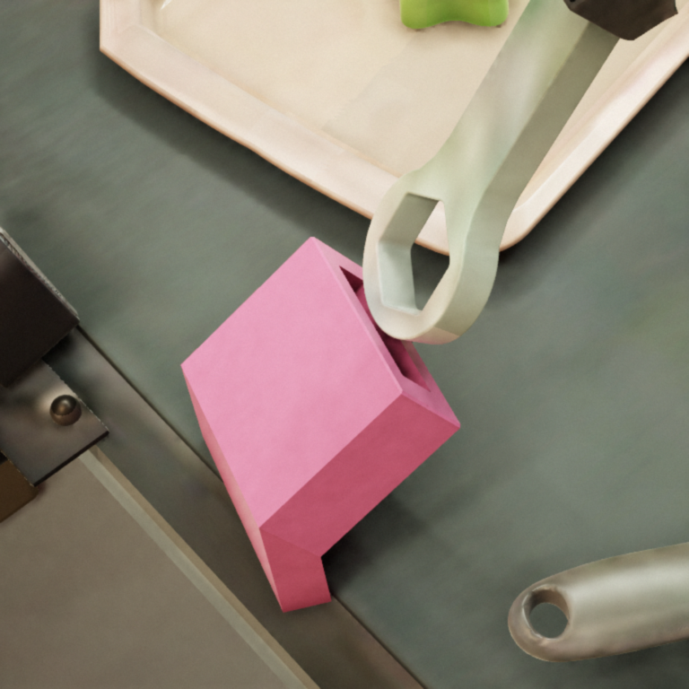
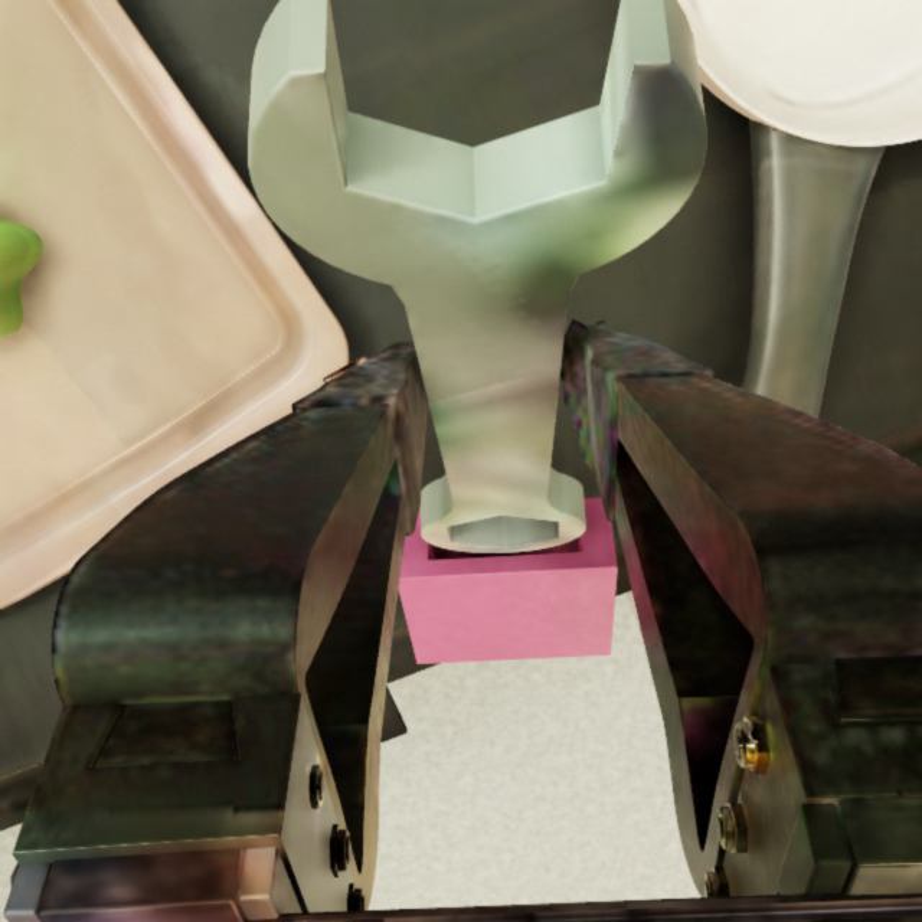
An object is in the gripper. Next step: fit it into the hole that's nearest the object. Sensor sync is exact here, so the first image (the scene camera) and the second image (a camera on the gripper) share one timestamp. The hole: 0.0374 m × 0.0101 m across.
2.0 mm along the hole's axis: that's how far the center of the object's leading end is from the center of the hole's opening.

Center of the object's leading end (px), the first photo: [390, 321]
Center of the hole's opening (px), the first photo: [383, 327]
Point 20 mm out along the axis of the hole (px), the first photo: [448, 265]
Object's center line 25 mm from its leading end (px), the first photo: [444, 233]
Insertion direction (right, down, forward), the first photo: [-0.69, 0.67, 0.27]
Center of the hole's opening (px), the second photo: [504, 538]
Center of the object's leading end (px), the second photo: [504, 534]
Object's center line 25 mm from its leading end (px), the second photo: [502, 504]
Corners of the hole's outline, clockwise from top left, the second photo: [428, 526], [579, 517], [583, 552], [427, 560]
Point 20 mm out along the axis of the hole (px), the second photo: [500, 488]
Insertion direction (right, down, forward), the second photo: [0.08, 0.63, 0.77]
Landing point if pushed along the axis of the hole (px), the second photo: [504, 539]
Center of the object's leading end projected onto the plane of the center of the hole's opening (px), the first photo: [383, 327]
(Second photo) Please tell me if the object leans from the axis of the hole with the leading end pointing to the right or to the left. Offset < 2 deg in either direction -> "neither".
neither
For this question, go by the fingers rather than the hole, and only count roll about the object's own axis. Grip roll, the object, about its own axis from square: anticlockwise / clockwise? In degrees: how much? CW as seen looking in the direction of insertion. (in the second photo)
Clockwise, 1 deg
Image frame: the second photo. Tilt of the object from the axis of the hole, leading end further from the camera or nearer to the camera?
Further
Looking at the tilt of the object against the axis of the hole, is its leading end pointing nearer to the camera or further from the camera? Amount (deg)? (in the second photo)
Further, 20 deg
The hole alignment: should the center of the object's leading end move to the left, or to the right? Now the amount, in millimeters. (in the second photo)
0.0 mm
